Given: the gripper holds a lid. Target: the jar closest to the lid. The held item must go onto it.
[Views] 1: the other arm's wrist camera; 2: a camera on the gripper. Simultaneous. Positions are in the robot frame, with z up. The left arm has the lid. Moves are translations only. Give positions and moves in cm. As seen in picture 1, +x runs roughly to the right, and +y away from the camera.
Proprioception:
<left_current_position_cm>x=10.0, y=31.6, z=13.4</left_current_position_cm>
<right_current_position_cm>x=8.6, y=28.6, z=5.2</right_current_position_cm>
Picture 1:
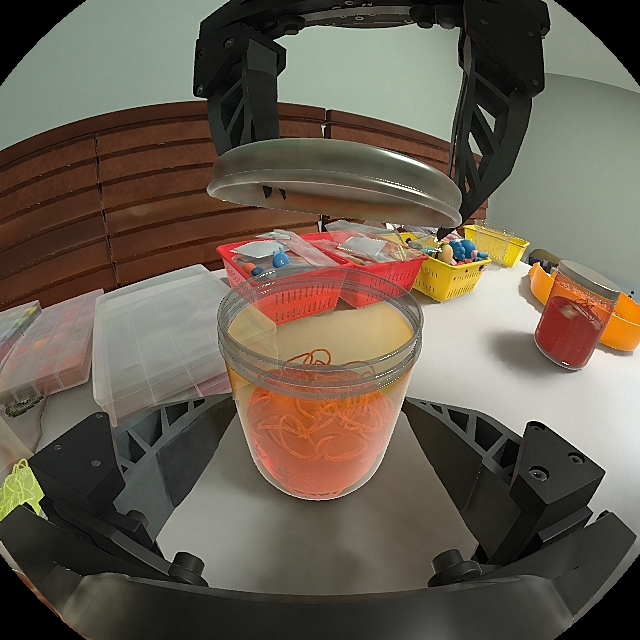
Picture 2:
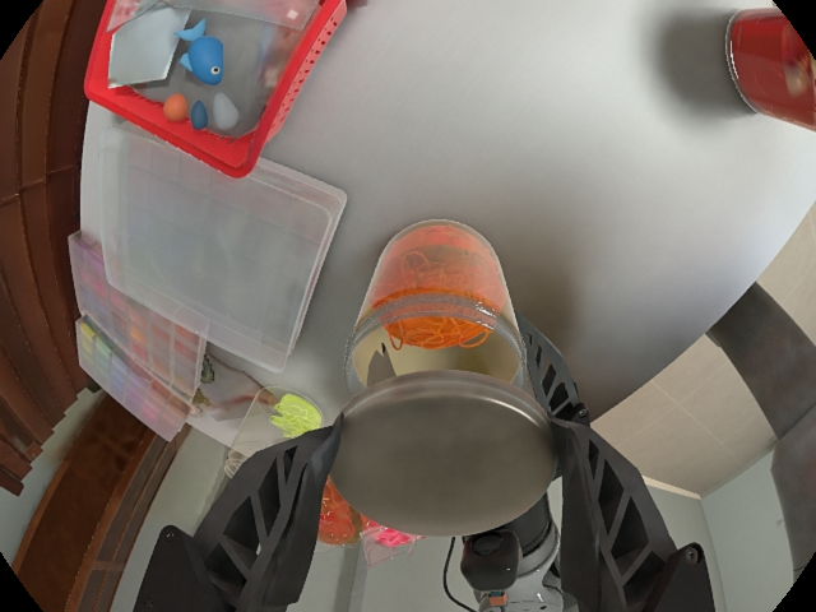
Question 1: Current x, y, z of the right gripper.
x=8.6, y=28.6, z=5.2
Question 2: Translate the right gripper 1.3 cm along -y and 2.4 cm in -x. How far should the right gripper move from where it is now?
x=-2.4, y=-1.3, z=0.0
